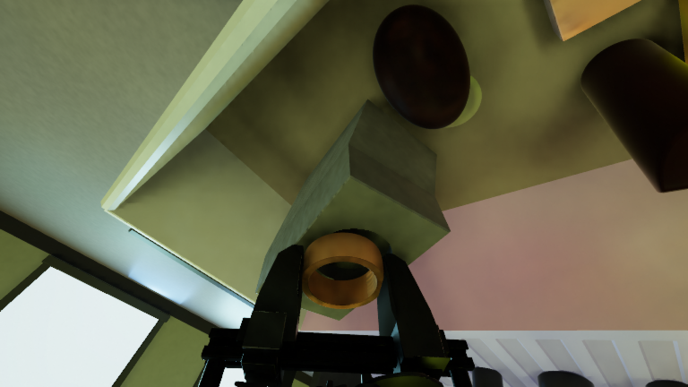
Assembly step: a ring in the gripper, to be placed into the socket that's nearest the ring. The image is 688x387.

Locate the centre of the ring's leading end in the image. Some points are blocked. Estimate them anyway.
[342, 260]
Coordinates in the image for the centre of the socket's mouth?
[352, 257]
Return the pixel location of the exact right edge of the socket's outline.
[392, 256]
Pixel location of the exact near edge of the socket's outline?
[351, 228]
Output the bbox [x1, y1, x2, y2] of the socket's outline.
[312, 228, 392, 281]
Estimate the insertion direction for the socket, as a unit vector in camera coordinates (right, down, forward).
[-0.01, -0.60, 0.80]
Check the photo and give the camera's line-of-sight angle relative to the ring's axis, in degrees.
49
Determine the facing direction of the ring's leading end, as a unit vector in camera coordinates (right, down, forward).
[-0.01, -0.58, 0.82]
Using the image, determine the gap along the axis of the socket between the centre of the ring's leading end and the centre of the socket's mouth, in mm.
2
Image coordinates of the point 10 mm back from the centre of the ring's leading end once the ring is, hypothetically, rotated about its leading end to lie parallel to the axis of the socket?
[342, 276]
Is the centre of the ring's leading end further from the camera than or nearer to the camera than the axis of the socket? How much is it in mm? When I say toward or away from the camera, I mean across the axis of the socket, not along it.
0 mm
